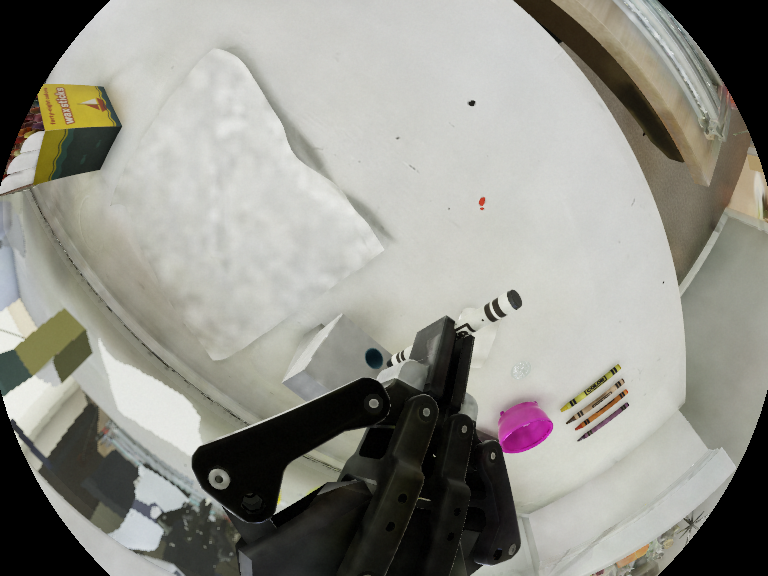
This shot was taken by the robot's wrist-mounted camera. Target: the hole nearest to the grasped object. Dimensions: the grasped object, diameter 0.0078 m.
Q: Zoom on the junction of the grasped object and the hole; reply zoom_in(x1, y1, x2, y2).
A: zoom_in(340, 320, 440, 420)
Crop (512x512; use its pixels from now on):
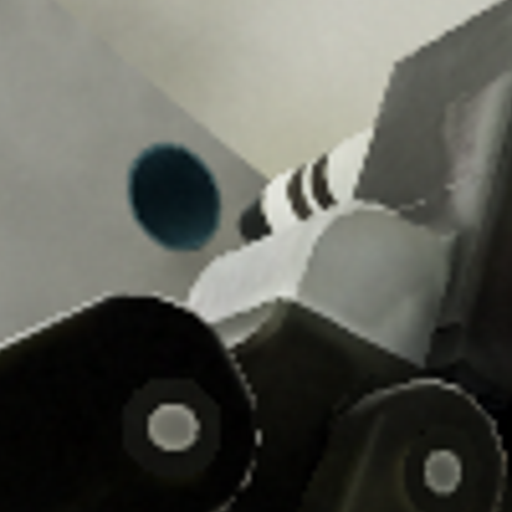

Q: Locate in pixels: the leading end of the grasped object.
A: (251, 228)

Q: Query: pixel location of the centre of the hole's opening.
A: (175, 197)

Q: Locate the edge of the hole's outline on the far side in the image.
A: (212, 181)

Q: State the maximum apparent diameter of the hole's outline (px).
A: 104 px

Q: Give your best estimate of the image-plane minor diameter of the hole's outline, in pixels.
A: 82 px

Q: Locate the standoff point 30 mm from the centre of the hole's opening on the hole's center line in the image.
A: (335, 120)

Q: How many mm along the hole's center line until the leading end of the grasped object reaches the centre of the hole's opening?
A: 11 mm

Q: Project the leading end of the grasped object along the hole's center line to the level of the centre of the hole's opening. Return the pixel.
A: (198, 250)

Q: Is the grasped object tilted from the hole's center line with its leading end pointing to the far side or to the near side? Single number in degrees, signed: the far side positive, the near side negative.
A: 5

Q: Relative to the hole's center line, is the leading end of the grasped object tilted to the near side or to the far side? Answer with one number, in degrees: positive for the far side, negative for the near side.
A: 5

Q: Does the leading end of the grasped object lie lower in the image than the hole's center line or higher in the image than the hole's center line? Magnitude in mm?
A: Lower, 7 mm
